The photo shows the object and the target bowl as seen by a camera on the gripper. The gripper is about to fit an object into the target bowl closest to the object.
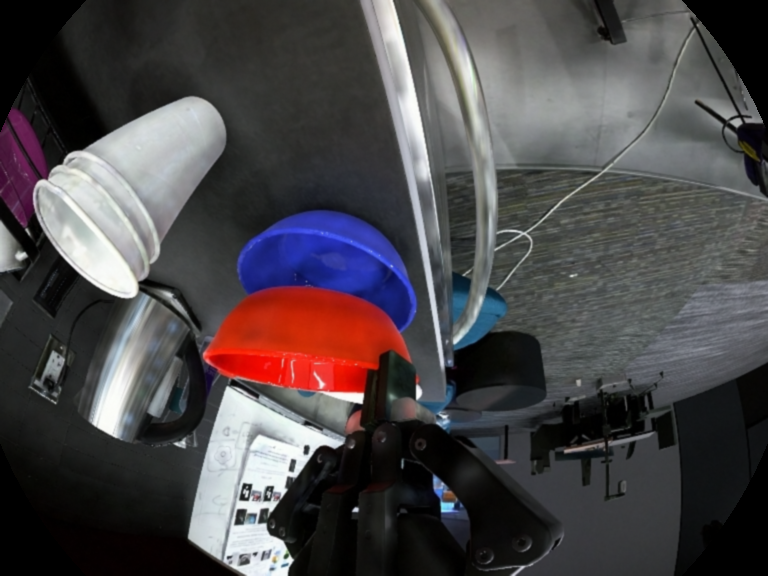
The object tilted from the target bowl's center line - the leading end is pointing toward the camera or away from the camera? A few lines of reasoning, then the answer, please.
If it were straight, the object would be seen about 62° from end-on
It's seen about 70° from end-on
Its back end leans 70 - 62 = 8° away from the camera, so its leading end points toward the camera
Answer: Toward
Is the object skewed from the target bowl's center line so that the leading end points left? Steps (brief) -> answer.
Leading end at [316, 317]
30 mm back along its center line: [311, 359]
If it were straight, that would be at [304, 356]
The difference has a component of 7.7 px right
At about 1.51 px/mm, that's 7.7 / 1.51 = 5.1 mm
Its back end leans asin(5.1 / 30) = 10° that way, so its leading end points left
Answer: Yes
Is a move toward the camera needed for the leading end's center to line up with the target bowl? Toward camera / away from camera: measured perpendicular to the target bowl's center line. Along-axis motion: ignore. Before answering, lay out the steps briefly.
Leading end at [316, 317], target bowl at [322, 300]
Gap along the axis ≈ 18.6 mm
Pushed straight in, it lands at [322, 296]
Its miss has a component of 4.5 px toward the camera
Scale that way ≈ 0.7 px/mm
Offset = 4.5 / 0.7 = 6.4 mm
Answer: No
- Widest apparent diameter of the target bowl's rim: 177 px
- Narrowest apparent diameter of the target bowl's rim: 97 px
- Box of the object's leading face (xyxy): [245, 283, 388, 338]
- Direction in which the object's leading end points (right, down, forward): [0.02, -0.89, 0.45]
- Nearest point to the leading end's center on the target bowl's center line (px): [315, 321]
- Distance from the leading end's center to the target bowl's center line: 6.4 mm
